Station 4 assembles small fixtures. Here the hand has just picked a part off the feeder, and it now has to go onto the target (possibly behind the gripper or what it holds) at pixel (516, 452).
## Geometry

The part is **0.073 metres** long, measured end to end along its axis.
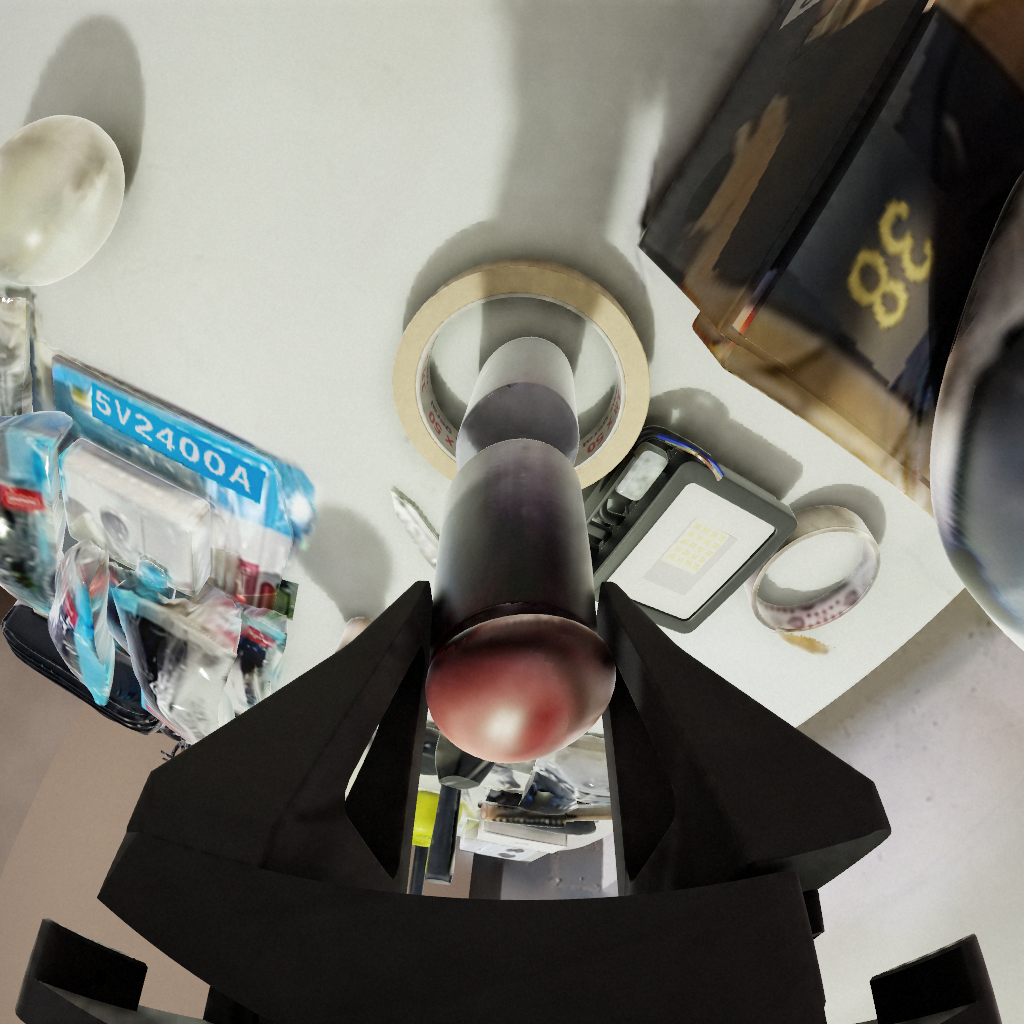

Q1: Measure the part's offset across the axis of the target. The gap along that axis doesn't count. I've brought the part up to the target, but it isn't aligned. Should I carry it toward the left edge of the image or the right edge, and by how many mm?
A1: The left edge, 0.8 mm

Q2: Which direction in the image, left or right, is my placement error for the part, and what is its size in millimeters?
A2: Right, 0.8 mm

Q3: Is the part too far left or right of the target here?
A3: right

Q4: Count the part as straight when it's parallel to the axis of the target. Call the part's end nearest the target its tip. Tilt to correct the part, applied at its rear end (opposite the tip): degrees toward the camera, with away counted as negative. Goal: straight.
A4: -4°

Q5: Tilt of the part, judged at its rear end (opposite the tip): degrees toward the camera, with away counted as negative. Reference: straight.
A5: 4°

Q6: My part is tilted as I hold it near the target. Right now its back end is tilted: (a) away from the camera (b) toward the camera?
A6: b

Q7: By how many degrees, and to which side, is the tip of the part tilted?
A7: 4° to the left

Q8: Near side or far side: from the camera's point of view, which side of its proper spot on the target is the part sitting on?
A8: Far side
